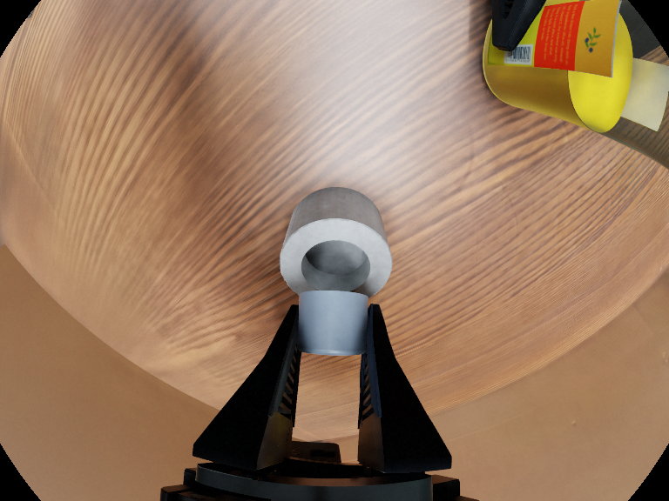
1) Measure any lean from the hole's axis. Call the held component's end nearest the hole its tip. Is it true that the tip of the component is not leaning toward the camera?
No
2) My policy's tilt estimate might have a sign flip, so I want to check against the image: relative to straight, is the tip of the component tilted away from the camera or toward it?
The tip is tilted toward the camera.
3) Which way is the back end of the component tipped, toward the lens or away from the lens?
Away from the lens
